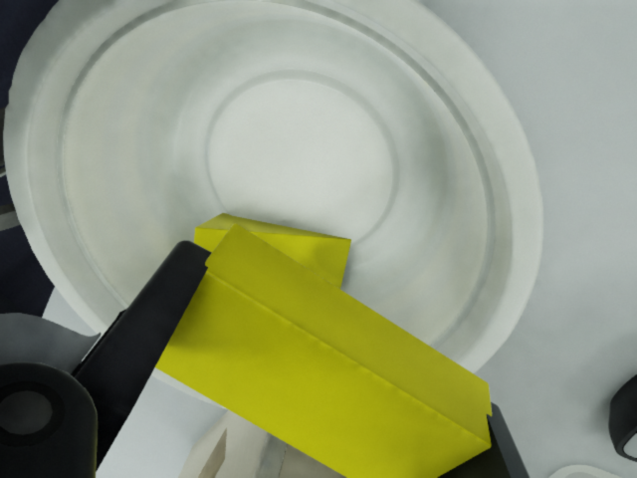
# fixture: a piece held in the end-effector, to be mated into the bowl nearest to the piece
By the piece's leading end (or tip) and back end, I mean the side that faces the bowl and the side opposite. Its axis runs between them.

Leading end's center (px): (327, 345)
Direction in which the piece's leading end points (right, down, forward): [0.22, -0.53, 0.82]
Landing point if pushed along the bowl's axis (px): (350, 252)
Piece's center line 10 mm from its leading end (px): (317, 383)

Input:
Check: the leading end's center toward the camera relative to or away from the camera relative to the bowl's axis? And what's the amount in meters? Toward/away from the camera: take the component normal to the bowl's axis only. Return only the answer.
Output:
Toward, 0.0145 m

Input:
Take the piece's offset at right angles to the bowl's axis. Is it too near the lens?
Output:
Yes

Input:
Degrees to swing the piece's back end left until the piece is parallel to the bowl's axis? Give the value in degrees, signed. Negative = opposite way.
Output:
-1

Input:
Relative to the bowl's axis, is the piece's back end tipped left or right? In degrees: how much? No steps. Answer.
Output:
Left, 1°

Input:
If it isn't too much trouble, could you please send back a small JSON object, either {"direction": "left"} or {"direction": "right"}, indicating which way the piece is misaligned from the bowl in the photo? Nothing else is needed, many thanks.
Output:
{"direction": "right"}

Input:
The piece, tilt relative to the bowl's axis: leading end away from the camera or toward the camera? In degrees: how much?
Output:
Toward, 1°
